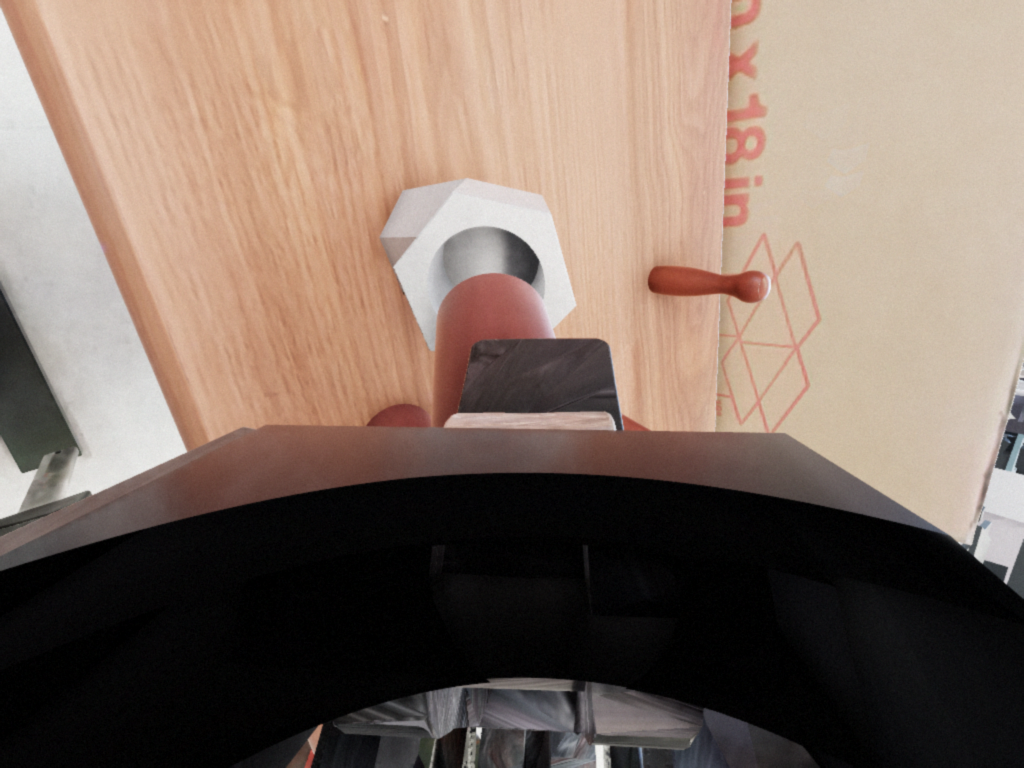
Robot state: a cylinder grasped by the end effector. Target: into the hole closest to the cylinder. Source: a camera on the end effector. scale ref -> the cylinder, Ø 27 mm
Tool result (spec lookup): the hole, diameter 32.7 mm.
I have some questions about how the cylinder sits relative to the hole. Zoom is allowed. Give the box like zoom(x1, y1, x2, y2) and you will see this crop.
zoom(350, 170, 610, 430)
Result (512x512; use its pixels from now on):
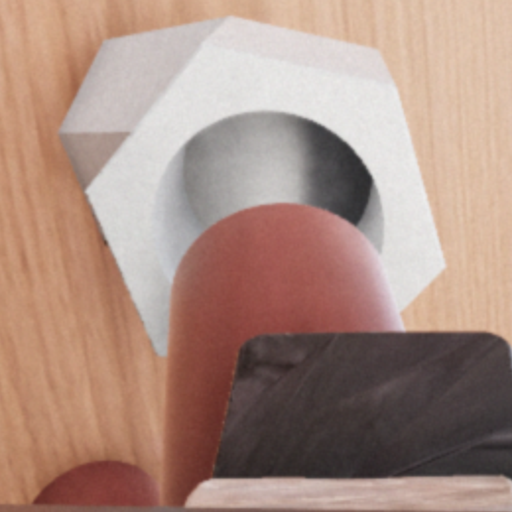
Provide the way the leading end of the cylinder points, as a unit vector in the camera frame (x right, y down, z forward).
[-0.10, -0.60, 0.79]
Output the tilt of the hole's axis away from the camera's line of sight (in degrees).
16 deg
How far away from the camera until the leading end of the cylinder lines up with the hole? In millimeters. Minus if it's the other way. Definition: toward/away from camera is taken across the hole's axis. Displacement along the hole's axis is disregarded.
-2.9
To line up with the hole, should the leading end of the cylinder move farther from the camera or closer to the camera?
closer
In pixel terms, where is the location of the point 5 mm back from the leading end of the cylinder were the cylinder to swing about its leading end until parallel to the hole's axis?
(279, 318)
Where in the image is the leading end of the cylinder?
(280, 303)
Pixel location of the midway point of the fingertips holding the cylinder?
(377, 508)
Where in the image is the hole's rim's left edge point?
(152, 213)
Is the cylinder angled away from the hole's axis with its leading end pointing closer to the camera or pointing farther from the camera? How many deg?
closer, 9 deg
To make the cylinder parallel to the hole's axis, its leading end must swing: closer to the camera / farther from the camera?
farther
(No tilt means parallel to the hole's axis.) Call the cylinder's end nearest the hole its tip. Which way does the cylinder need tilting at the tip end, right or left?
Right
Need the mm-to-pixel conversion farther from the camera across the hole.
7.0
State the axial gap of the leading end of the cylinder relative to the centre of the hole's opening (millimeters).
20.3 mm
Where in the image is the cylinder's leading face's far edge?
(265, 392)
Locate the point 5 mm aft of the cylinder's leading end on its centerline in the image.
(283, 324)
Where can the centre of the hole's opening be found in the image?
(268, 231)
